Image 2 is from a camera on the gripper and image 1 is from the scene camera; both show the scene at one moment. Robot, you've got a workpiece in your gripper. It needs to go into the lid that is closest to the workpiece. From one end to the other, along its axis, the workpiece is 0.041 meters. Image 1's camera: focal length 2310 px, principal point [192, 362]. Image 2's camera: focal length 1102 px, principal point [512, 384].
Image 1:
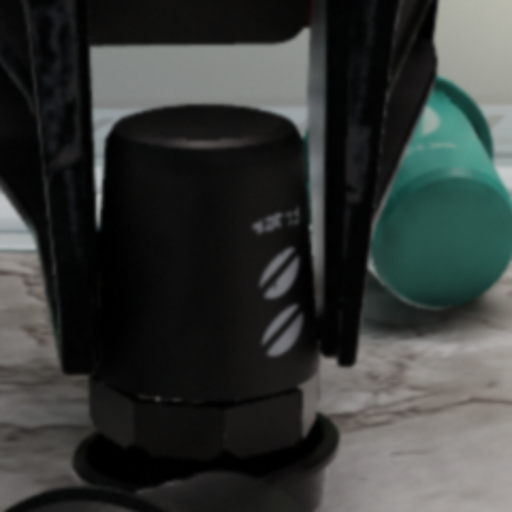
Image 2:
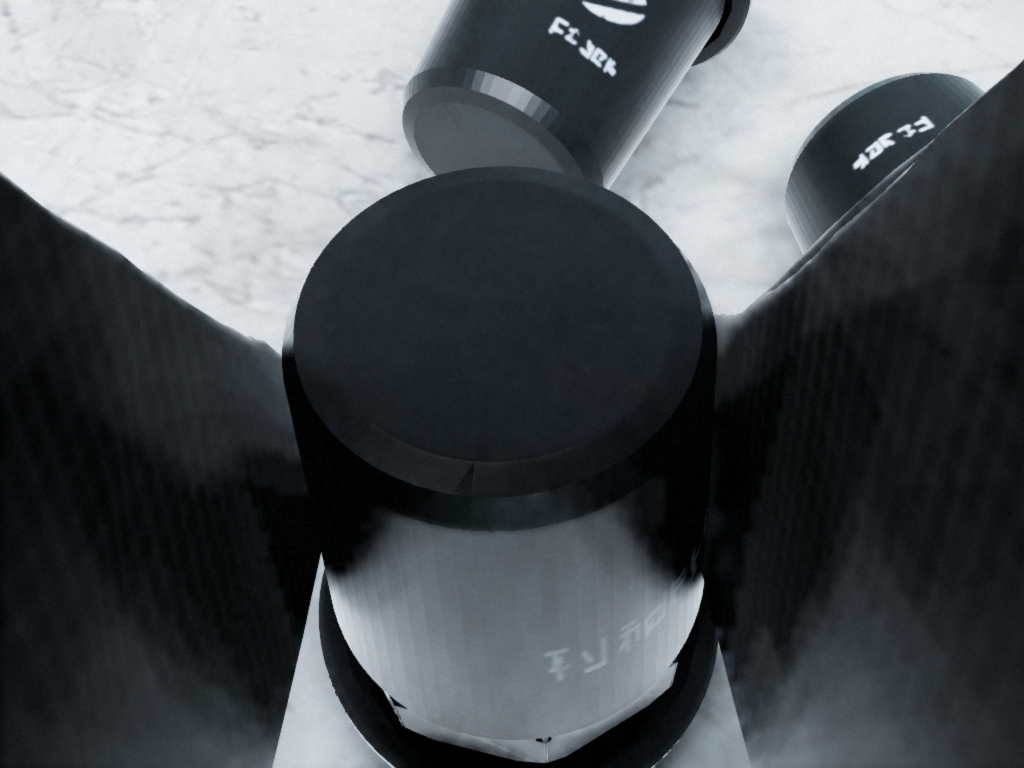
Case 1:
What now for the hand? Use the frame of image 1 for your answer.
Tilt the workpiece's top 5° left, pivoting on its bottom. Then slide it straight in.
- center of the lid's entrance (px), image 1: [204, 442]
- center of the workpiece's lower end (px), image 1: [205, 419]
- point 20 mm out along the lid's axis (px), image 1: [189, 301]
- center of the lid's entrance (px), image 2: [521, 599]
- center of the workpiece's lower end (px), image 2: [518, 587]
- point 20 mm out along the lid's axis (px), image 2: [538, 502]
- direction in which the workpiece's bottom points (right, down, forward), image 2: [0.04, 0.55, 0.84]
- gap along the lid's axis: 3 mm
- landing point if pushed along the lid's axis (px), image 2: [516, 601]
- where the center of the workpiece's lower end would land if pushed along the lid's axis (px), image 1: [207, 441]
